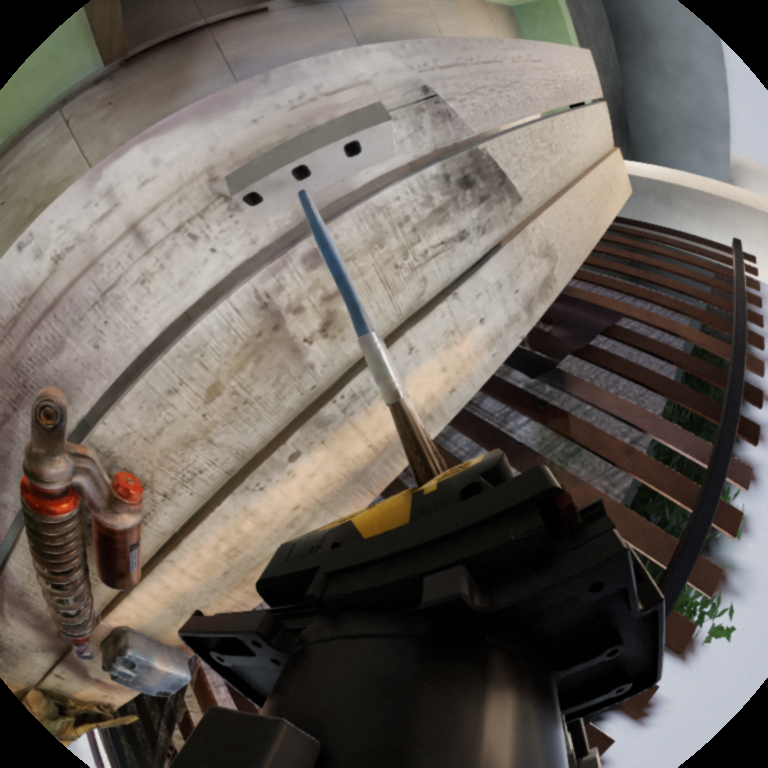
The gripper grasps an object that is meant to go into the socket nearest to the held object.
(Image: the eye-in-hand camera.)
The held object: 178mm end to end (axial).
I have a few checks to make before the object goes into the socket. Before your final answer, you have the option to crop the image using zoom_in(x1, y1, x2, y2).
zoom_in(250, 150, 360, 260)
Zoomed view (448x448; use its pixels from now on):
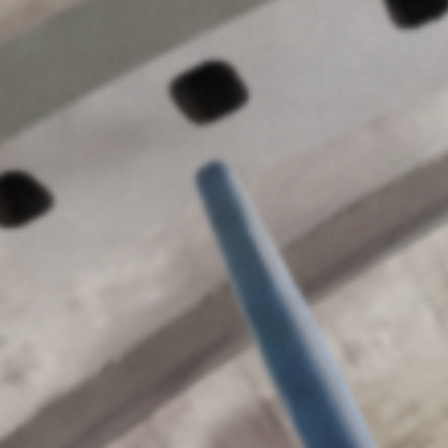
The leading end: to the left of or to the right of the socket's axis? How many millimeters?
4.4 mm left
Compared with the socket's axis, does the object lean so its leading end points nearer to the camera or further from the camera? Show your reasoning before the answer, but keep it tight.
If it were straight, the object would be seen about 59° from end-on
It's seen about 47° from end-on
Its rear end leans 59 - 47 = 12° nearer to the camera, so its leading end points further from the camera
=> further
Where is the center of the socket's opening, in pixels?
(209, 92)
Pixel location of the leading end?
(208, 166)
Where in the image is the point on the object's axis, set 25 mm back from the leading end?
(263, 282)
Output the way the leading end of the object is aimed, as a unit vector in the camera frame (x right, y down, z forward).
[-0.41, -0.90, 0.11]
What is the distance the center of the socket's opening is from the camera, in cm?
21.4 cm
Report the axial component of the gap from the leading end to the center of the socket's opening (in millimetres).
10.6
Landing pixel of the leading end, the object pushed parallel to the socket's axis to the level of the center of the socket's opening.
(186, 113)
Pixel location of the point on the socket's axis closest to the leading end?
(233, 145)
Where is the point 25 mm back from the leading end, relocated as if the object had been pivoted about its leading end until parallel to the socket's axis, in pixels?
(267, 301)
